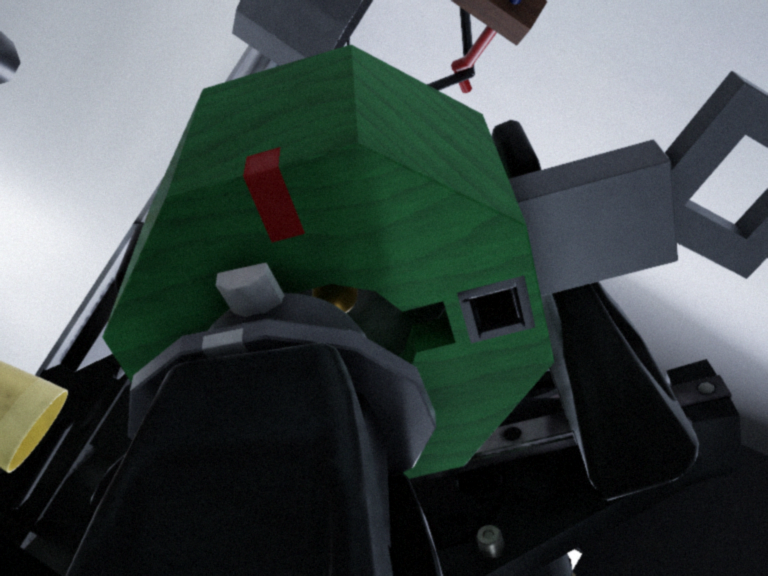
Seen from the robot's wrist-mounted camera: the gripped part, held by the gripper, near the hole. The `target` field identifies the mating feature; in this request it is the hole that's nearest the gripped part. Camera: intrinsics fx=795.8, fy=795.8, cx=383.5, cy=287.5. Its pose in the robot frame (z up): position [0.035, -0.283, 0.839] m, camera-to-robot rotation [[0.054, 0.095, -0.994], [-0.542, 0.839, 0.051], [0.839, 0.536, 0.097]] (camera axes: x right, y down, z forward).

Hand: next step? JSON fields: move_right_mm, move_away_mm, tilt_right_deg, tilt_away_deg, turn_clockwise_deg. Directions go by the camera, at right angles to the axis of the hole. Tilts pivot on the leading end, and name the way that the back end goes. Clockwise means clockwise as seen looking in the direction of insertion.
{"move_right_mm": 7.4, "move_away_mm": 6.0, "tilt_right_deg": 0, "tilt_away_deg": -12, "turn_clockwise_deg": 0}
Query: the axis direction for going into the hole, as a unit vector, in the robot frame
[-0.87, -0.42, -0.28]
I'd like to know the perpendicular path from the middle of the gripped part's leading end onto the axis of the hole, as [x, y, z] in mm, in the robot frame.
[-3.2, 0.8, 9.0]
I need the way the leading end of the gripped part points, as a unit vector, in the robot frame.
[-0.74, -0.57, -0.36]
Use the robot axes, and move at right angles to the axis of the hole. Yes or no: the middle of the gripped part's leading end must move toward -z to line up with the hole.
No
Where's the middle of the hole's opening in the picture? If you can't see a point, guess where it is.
(336, 351)
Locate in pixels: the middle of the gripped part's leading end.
(288, 339)
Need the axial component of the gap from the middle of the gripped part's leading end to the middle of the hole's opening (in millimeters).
4.8
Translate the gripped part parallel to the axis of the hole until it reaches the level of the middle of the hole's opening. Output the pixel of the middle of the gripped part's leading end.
(289, 319)
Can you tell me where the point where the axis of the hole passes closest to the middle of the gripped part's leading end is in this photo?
(336, 371)
